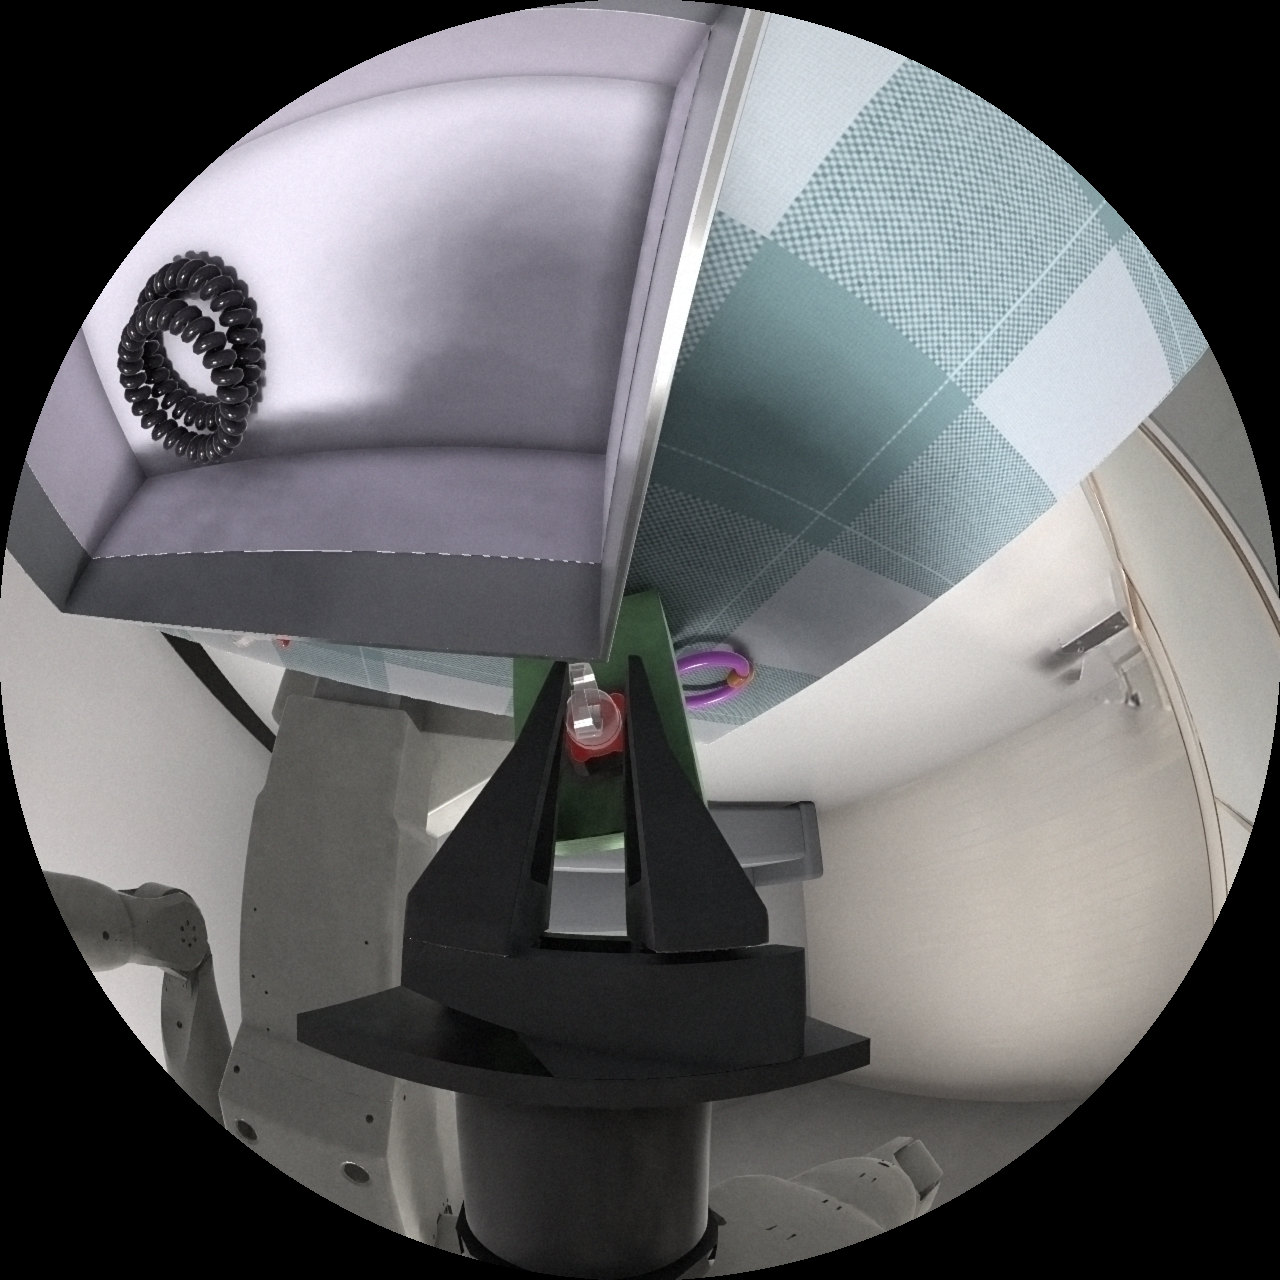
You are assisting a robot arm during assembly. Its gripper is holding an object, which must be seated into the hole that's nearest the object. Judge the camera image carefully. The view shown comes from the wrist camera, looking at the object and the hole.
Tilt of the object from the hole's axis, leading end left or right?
Left
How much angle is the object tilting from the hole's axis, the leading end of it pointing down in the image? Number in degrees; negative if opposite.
-2
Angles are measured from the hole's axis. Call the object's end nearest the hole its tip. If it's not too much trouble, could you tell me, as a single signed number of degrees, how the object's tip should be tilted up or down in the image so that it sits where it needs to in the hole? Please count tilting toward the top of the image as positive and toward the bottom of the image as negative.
-2°
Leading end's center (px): [596, 726]
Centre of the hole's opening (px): [601, 731]
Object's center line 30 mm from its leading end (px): [579, 688]
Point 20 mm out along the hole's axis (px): [581, 707]
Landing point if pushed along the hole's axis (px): [600, 731]
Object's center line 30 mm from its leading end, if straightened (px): [562, 685]
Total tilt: 9°
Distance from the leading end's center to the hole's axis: 0.5 mm
